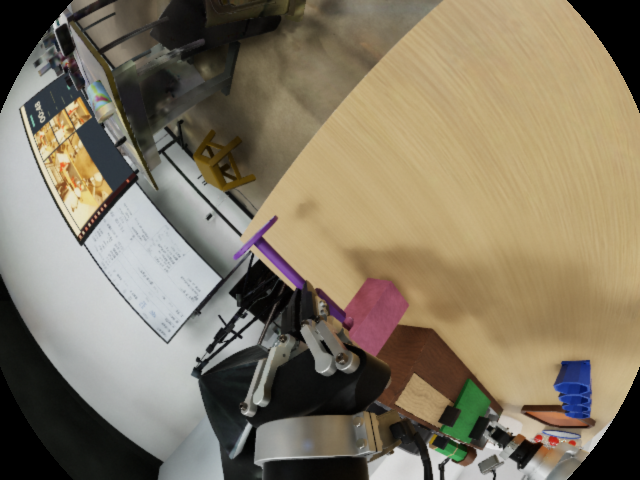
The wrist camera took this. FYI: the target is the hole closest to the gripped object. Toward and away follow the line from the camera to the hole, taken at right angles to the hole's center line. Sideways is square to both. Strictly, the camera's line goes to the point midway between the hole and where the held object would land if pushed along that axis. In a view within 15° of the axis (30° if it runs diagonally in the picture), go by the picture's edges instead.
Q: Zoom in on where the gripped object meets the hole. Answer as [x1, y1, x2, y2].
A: [280, 290, 380, 390]
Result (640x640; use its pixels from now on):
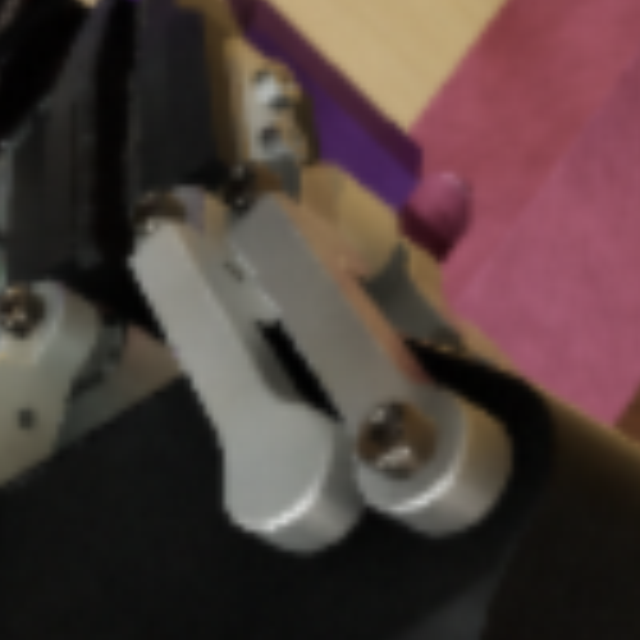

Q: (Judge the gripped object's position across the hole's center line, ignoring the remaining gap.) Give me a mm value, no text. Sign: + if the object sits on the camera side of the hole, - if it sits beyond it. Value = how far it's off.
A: 3.1

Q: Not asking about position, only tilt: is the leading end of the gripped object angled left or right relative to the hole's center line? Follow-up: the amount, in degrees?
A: 0 deg

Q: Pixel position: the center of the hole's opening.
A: (414, 229)

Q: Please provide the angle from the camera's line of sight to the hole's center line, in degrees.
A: 52 deg

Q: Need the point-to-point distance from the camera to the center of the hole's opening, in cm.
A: 25.0 cm

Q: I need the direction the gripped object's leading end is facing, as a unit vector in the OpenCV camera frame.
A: [0.66, 0.72, 0.23]

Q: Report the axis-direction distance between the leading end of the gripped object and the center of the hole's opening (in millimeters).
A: 12.3 mm

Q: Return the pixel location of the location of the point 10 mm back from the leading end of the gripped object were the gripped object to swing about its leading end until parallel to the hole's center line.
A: (341, 157)
